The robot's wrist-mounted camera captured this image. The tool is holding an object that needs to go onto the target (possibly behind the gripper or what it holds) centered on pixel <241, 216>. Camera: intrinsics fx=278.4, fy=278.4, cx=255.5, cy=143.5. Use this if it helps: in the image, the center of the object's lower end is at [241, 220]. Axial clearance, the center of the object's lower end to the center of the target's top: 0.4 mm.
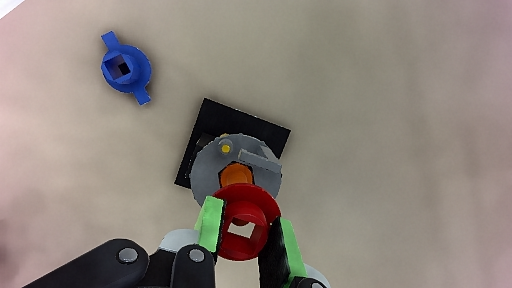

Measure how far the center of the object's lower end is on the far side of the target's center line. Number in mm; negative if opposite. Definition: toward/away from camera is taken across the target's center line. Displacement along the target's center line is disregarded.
2.1
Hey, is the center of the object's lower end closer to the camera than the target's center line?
No
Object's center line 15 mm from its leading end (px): [242, 235]
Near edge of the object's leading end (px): [236, 182]
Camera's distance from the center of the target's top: 14.5 cm
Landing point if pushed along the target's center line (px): [241, 220]
